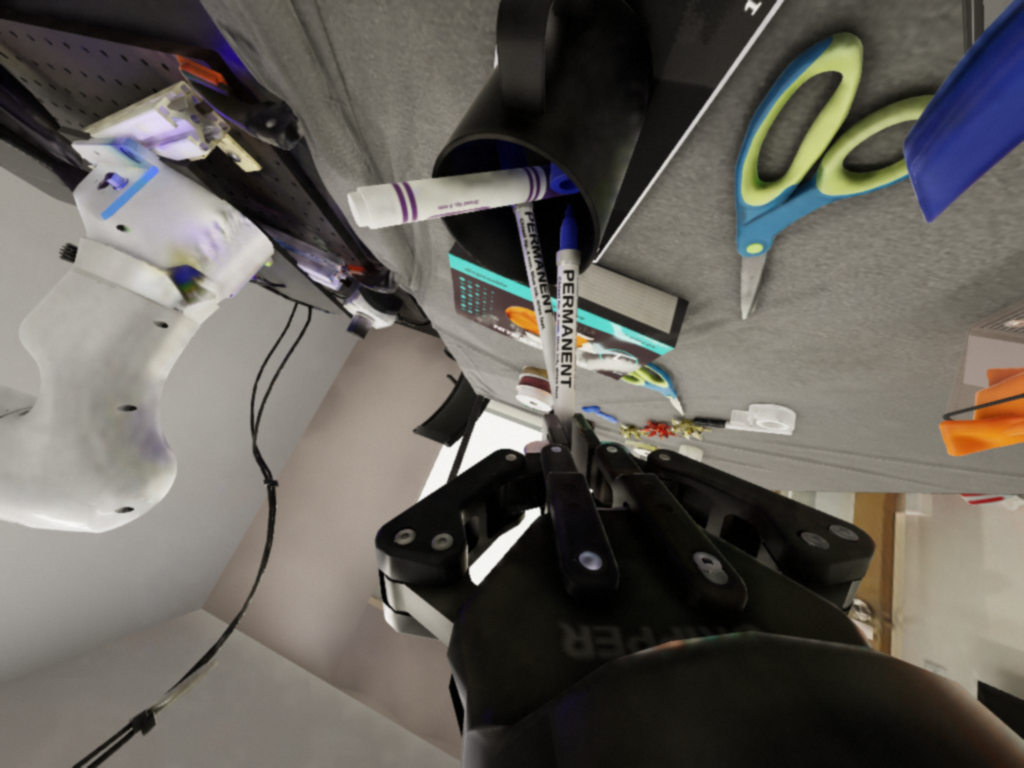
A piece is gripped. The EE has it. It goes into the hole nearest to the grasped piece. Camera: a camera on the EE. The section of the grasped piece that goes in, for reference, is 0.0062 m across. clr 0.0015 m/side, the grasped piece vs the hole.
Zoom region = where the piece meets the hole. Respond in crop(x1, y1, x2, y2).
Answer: crop(520, 150, 640, 270)
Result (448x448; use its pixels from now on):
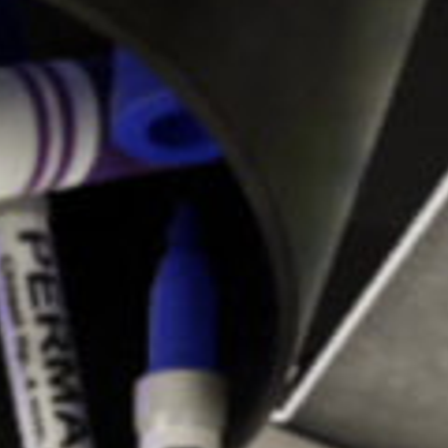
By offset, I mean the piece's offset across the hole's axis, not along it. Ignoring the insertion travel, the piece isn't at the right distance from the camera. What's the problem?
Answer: It's too far from the camera.
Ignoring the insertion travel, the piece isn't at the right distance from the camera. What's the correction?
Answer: Bring it closer to the camera.
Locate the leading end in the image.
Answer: (185, 204)
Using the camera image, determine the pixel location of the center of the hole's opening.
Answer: (185, 130)
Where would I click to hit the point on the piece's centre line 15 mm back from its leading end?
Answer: (182, 322)
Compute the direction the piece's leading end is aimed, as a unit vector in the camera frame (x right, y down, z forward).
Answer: [0.01, -1.00, -0.10]
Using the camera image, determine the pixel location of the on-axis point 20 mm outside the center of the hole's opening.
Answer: (180, 293)
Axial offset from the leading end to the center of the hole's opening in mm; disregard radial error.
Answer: 7.8 mm
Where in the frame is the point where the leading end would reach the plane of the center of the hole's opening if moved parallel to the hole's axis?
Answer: (187, 142)
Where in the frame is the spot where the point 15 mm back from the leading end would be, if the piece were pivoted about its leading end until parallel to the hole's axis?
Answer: (181, 323)
